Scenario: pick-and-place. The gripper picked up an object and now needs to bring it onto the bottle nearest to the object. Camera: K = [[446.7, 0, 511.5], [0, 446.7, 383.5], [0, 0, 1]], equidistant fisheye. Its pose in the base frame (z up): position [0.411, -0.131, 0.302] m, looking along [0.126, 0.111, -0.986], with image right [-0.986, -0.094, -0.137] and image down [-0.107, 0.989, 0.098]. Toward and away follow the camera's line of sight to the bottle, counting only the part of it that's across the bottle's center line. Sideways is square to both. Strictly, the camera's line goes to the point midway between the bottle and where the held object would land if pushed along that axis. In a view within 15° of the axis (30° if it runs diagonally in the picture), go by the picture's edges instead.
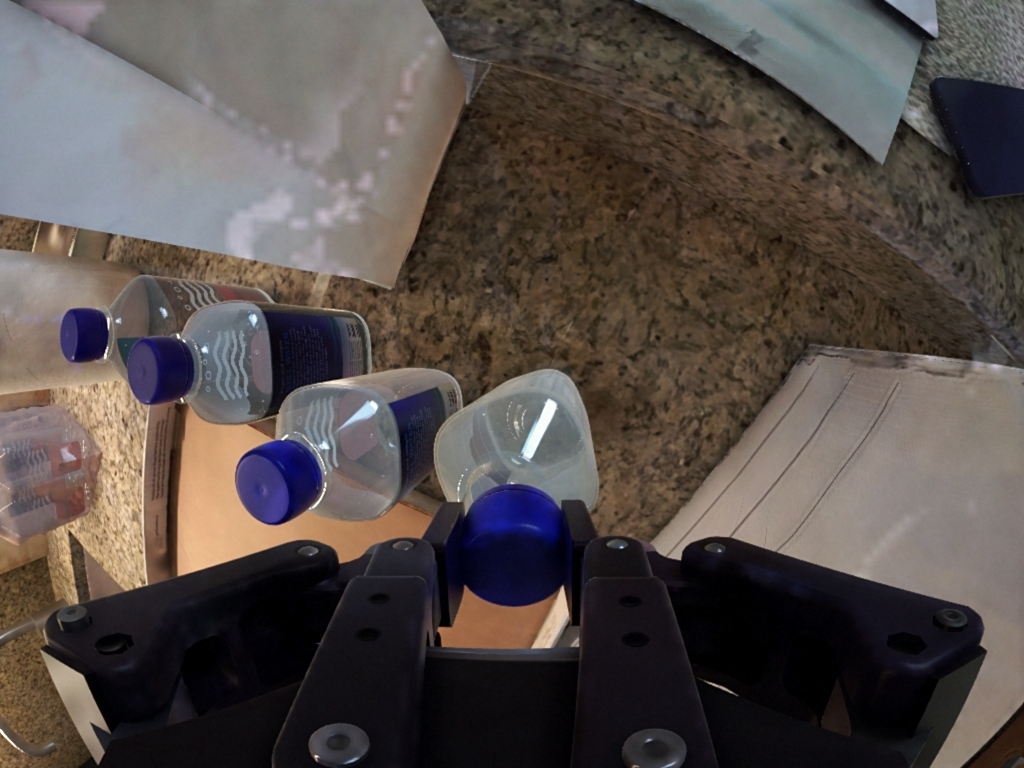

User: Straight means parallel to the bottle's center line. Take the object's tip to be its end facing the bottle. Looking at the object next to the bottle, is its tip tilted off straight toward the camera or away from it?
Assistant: Its tip is tilted off toward the camera.
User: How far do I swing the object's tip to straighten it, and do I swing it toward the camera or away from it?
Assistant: 9°, away from the camera
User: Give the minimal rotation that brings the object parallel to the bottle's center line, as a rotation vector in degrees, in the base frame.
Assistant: [11, 8, 0]
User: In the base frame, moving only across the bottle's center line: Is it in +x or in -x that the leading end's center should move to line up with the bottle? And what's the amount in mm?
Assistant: +x, 7.0 mm
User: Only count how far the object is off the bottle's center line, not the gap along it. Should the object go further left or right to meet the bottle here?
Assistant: left
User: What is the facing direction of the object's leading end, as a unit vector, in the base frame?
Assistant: [0.13, -0.19, -0.97]
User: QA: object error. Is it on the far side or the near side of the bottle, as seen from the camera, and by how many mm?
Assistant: Near side, 3.1 mm
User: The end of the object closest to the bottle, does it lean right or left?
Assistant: It leans left.
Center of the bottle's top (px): [493, 517]
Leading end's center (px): [514, 523]
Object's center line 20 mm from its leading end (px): [513, 567]
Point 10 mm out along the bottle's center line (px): [487, 530]
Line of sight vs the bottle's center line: 25 deg
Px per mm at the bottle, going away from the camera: 2.9
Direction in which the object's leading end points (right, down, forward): [0.02, -0.30, 0.95]
